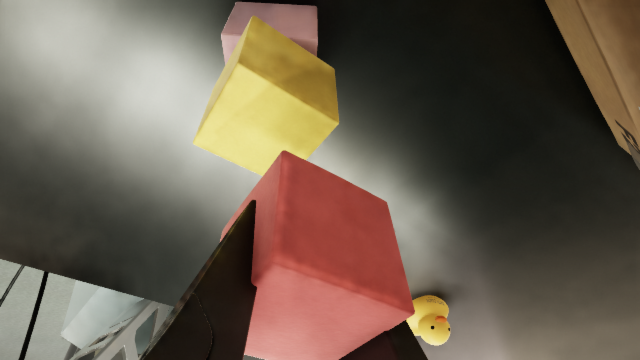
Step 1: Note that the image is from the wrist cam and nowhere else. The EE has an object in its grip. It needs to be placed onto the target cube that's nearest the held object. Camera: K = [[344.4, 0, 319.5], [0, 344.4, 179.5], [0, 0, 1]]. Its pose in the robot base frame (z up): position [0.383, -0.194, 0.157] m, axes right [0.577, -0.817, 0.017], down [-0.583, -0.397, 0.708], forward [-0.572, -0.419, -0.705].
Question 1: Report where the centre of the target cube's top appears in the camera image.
(264, 134)
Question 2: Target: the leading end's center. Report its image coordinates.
(303, 214)
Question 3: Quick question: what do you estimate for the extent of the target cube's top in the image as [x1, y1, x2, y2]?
[190, 61, 341, 187]
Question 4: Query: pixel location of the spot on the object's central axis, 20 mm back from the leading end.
(302, 272)
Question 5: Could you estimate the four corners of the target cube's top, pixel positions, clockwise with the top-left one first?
(237, 61), (341, 122), (283, 187), (190, 145)
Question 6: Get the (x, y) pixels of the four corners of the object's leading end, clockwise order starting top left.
(282, 145), (388, 200), (318, 265), (222, 227)
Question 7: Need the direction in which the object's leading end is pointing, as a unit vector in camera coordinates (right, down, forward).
[-0.03, -0.65, 0.76]
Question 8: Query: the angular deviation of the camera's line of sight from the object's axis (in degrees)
46
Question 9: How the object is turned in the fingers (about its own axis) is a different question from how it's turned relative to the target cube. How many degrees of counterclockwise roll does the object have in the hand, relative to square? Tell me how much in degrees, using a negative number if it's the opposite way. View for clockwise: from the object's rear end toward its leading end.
0
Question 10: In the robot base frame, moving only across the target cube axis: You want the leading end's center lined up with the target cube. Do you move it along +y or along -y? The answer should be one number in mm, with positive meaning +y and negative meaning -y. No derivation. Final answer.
17
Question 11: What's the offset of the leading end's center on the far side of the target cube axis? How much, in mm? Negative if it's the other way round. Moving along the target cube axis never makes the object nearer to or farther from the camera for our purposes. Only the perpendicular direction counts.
11
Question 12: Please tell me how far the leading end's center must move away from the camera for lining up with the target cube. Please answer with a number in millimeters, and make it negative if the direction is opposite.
-11
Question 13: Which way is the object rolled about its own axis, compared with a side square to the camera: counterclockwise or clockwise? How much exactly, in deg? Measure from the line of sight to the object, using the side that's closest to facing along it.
32° clockwise
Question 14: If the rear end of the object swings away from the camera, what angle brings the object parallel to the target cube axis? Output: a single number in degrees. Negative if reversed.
5
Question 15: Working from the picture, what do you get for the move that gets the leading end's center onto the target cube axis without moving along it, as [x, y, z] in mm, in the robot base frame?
[3.0, 17.3, 0.0]
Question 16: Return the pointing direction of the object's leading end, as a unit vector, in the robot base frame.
[-0.07, -0.04, -1.00]
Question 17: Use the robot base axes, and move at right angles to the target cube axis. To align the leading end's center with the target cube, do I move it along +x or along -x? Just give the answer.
+x
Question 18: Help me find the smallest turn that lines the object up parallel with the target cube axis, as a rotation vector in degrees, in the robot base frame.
[2, -4, 0]
